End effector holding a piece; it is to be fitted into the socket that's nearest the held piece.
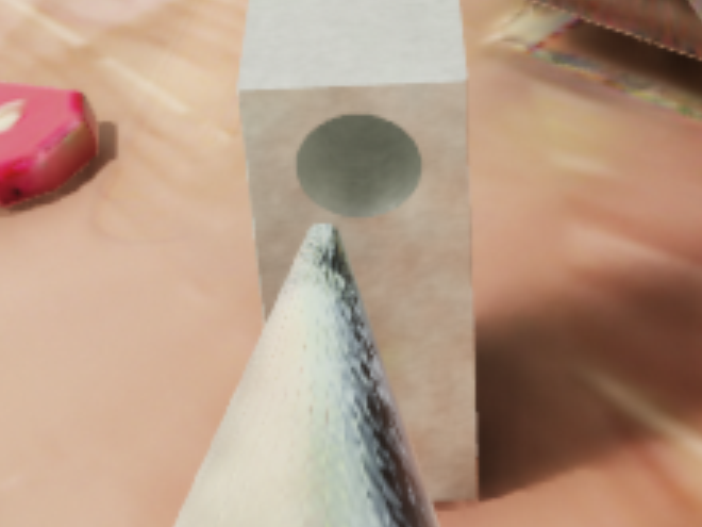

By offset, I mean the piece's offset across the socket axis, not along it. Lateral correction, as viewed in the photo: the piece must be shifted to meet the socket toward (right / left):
Right
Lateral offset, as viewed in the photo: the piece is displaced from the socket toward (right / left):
Left
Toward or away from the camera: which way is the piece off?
Toward the camera
